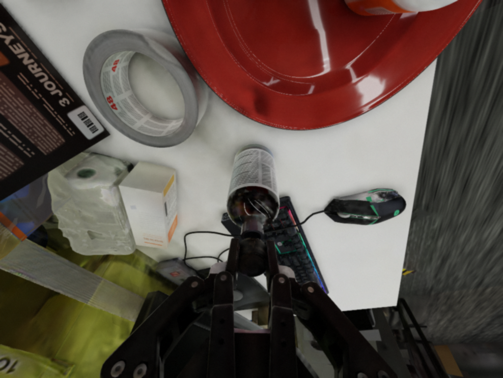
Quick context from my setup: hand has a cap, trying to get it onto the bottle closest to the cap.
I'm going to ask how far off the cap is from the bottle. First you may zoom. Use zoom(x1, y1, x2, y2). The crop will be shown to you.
zoom(200, 200, 300, 300)
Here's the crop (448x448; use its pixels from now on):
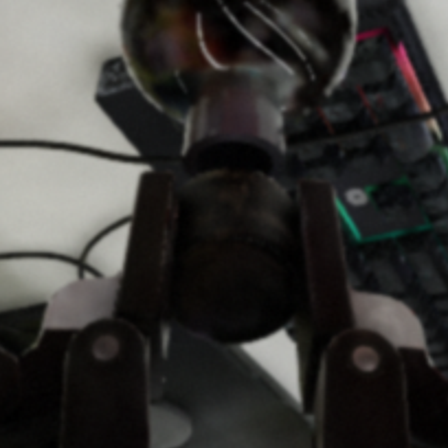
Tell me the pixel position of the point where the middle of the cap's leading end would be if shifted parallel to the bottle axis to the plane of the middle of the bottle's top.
(233, 173)
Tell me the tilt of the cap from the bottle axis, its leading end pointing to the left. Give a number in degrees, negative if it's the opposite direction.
1
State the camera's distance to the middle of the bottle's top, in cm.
18.5 cm
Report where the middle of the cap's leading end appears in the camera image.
(232, 221)
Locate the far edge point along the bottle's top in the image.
(233, 193)
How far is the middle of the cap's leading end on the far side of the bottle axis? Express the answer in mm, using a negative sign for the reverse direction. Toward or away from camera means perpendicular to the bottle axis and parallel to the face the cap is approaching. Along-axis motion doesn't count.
3.5
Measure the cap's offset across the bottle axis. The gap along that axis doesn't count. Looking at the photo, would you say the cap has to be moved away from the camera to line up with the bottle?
No
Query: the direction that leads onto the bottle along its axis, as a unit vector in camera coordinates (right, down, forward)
[0.03, -0.66, 0.75]
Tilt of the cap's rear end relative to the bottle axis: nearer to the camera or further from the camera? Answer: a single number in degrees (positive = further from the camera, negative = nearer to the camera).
-21
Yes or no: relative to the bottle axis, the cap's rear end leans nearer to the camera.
Yes
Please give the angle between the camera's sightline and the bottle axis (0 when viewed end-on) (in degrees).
56 deg
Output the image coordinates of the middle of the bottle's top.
(233, 164)
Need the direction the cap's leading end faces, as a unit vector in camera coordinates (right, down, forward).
[0.01, -0.35, 0.94]
